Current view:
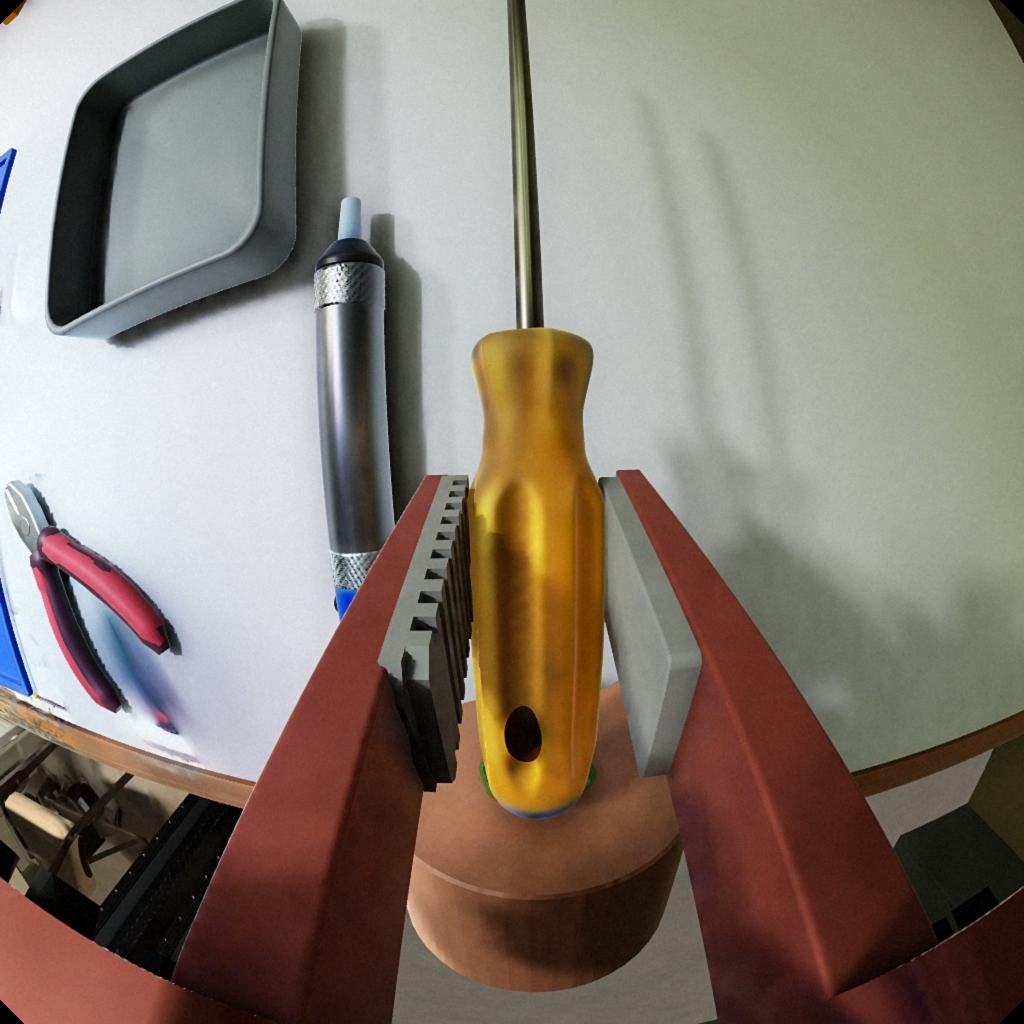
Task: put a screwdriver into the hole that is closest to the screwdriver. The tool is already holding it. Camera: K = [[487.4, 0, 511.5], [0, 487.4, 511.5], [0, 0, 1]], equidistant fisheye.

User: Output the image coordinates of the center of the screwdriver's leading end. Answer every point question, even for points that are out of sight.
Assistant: (537, 801)
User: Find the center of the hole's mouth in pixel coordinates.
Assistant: (537, 770)
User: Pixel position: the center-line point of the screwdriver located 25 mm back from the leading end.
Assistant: (537, 677)
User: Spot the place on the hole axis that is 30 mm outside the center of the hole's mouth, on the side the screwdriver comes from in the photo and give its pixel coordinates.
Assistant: (536, 640)
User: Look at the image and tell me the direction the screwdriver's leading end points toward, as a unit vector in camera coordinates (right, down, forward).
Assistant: [0.02, 1.00, 0.06]
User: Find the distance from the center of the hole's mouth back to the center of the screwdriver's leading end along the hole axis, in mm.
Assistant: 2.9
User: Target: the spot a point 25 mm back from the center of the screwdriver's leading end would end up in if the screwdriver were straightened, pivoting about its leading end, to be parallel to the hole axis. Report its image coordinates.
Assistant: (537, 686)
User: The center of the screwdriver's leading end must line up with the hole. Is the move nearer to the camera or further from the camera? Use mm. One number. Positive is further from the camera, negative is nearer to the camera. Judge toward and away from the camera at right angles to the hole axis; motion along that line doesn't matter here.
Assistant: 12.2
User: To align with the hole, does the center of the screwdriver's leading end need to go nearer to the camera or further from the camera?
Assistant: further
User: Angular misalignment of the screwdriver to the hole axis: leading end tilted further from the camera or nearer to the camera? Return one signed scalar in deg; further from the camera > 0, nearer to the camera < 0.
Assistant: -7
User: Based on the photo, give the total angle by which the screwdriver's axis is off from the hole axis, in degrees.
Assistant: 7
